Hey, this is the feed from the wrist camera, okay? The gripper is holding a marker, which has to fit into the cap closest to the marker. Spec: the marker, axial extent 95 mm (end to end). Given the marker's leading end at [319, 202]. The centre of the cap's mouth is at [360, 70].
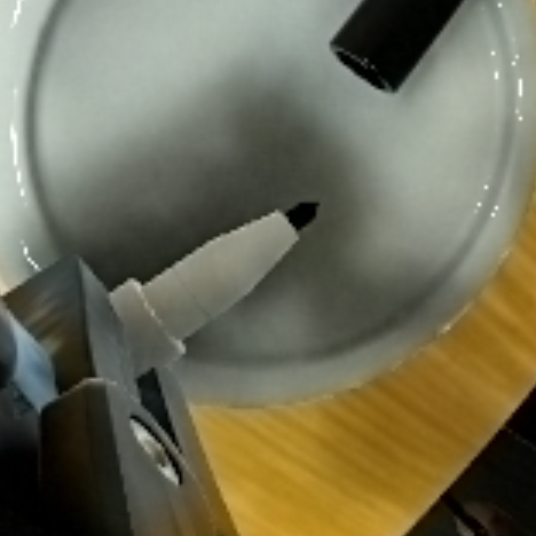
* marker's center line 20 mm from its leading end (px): [167, 309]
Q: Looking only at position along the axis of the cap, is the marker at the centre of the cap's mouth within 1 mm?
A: no
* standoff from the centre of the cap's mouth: 15.2 mm
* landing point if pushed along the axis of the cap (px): [403, 92]
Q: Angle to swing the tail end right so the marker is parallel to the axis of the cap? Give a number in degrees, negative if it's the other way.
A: 15
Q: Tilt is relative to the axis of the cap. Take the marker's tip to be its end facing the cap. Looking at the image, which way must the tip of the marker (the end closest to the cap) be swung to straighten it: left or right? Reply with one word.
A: left
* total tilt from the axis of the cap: 16°
